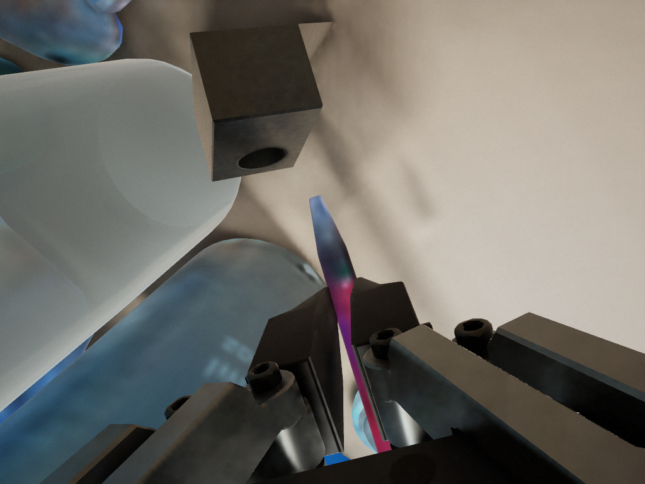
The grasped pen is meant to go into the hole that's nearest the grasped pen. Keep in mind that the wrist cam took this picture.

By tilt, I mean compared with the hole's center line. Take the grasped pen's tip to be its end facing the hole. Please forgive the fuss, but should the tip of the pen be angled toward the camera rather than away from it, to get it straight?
Yes
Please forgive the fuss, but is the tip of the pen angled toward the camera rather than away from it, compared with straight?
No
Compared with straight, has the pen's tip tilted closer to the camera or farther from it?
Farther from the camera.
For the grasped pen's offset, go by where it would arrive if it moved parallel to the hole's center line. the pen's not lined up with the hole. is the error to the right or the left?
to the right
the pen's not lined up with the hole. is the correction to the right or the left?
to the left
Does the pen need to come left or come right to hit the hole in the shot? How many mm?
Left, 12.6 mm
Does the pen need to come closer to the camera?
Yes.
